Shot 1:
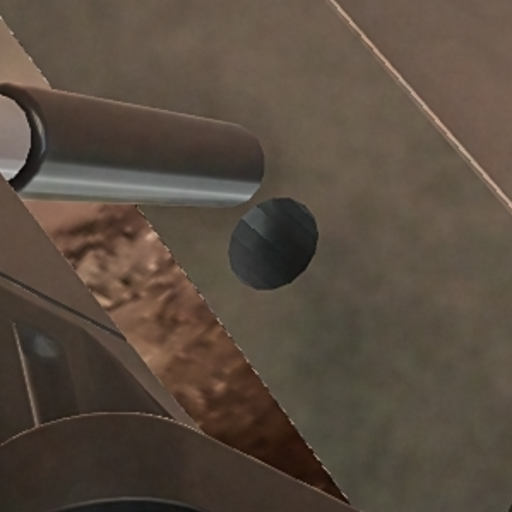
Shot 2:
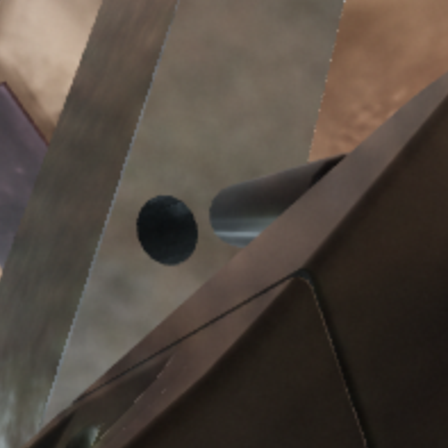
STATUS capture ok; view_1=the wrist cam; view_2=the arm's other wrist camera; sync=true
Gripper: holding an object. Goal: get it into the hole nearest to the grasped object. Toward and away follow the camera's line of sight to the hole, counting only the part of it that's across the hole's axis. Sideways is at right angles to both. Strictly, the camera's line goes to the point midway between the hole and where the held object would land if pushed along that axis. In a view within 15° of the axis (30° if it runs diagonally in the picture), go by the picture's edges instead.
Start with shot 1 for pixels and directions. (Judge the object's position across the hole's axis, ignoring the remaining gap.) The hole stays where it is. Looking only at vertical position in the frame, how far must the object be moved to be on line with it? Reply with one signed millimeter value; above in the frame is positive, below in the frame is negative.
-3 mm
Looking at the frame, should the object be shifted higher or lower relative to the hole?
Lower
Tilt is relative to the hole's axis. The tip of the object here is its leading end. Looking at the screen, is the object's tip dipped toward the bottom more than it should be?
No
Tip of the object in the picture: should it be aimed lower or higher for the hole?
lower
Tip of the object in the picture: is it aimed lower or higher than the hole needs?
higher
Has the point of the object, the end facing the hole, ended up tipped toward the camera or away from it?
Away from it
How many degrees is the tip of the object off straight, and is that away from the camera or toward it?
13°, away from the camera
